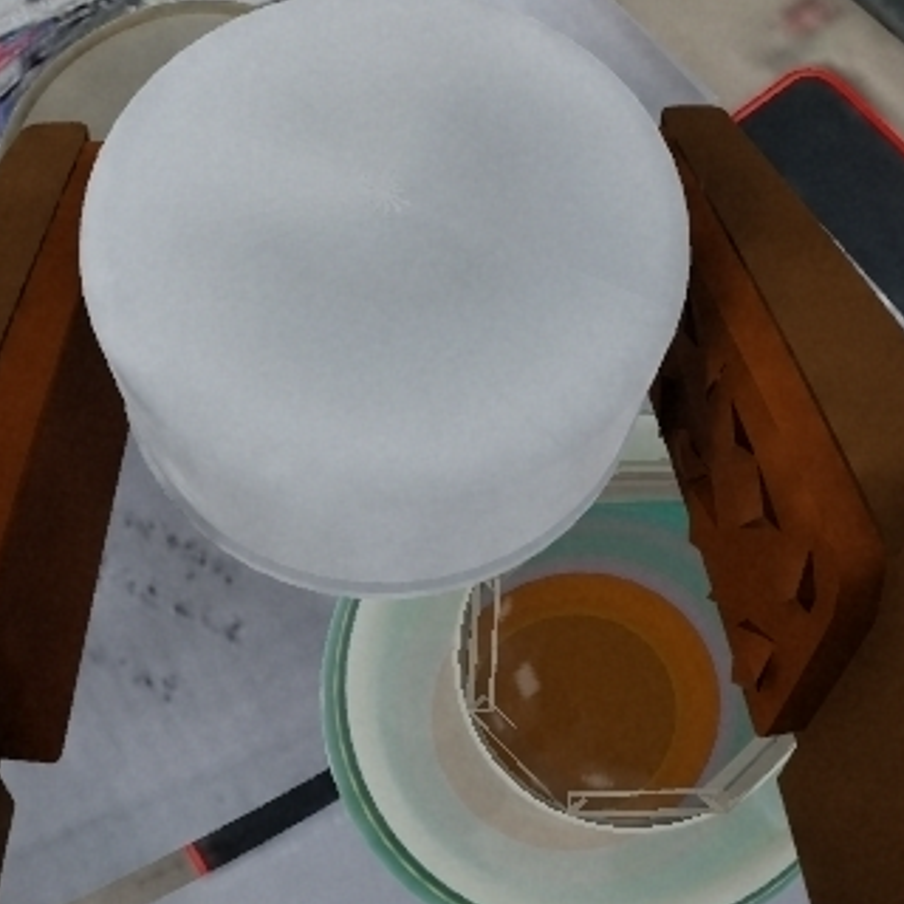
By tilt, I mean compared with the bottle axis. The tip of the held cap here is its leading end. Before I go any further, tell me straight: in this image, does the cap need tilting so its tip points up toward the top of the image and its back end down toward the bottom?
Yes
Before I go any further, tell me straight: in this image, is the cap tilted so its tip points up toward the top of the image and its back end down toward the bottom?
No
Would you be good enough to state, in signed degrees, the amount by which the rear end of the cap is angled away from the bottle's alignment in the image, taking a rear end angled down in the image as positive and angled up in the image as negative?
-4°
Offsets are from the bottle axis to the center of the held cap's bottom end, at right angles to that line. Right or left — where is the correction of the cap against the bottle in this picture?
Right
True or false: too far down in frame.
False
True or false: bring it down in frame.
True
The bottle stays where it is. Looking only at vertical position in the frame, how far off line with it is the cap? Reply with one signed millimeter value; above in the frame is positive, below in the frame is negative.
+16.9 mm
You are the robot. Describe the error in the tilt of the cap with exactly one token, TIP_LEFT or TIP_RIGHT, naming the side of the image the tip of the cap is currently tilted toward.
TIP_LEFT
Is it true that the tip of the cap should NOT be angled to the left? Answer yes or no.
yes
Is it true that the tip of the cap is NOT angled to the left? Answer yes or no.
no
